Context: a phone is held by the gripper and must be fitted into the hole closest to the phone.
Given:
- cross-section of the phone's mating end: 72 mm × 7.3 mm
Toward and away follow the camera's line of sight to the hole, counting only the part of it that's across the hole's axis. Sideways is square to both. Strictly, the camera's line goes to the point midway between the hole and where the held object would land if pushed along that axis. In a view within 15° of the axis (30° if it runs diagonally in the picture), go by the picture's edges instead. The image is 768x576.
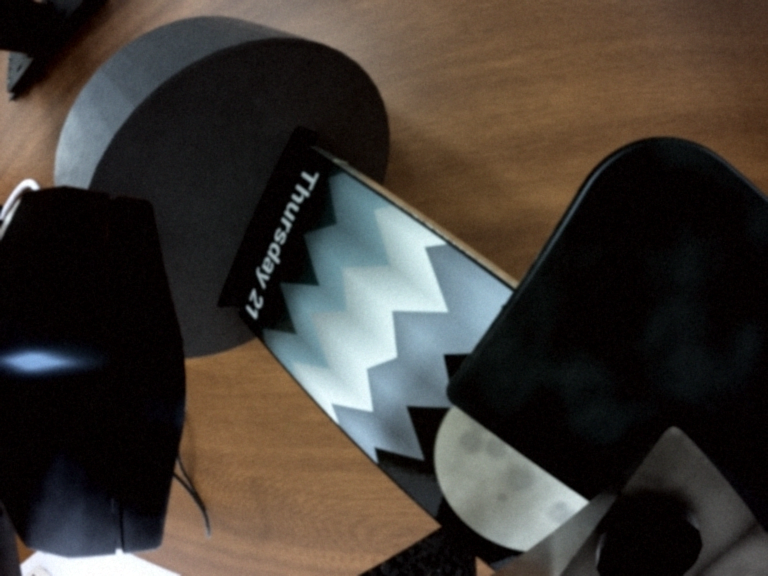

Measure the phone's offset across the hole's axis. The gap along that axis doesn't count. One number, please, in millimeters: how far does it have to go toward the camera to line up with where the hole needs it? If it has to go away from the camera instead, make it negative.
+2.2 mm

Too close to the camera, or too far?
Too far.

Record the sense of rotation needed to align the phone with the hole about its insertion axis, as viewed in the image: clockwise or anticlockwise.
clockwise

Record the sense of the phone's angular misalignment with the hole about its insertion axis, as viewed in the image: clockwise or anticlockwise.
anticlockwise
